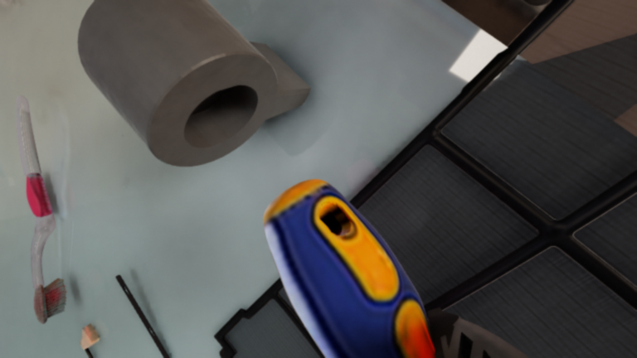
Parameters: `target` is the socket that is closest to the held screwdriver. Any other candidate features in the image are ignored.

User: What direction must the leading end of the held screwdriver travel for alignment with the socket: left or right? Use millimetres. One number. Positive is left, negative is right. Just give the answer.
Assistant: 0
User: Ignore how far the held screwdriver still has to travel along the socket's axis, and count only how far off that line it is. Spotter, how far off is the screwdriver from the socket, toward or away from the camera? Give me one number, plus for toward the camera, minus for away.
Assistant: +10 mm
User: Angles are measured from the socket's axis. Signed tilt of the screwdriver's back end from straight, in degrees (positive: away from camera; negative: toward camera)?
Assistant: +3°
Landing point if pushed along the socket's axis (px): (212, 106)
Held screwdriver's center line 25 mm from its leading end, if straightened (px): (344, 249)
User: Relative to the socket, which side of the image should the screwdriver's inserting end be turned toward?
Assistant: Left
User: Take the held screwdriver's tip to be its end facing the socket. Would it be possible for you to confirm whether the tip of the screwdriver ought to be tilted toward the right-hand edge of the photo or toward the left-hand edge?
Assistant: It ought to be tilted toward the left-hand edge.
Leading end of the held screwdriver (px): (288, 188)
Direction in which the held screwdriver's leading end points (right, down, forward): [-0.53, -0.84, 0.09]
